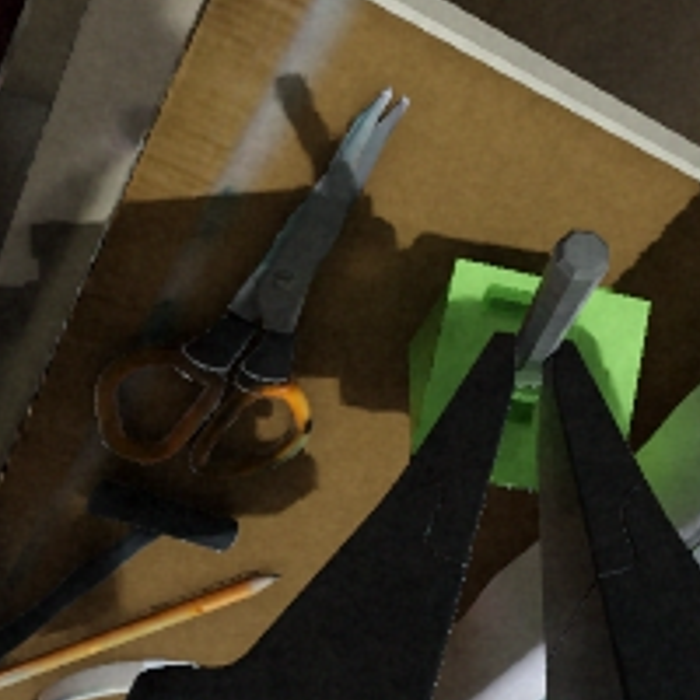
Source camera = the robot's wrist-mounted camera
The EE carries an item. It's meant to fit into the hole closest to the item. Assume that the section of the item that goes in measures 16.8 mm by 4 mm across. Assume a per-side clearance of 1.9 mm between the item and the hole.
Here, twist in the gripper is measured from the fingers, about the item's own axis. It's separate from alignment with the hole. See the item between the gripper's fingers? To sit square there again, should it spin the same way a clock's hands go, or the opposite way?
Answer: It should spin the same way as a clock's hands, by 6°.
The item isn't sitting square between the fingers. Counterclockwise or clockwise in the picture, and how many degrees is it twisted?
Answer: Counterclockwise, 6°
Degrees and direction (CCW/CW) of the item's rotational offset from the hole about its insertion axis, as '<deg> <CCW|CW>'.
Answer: 10 CCW
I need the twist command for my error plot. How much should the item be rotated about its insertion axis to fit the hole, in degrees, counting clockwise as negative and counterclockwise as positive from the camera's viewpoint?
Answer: -10°
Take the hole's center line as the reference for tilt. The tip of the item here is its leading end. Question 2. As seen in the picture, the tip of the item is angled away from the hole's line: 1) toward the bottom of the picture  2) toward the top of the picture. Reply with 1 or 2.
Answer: 1
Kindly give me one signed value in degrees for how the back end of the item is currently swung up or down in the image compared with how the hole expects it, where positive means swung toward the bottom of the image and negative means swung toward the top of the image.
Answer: -4°
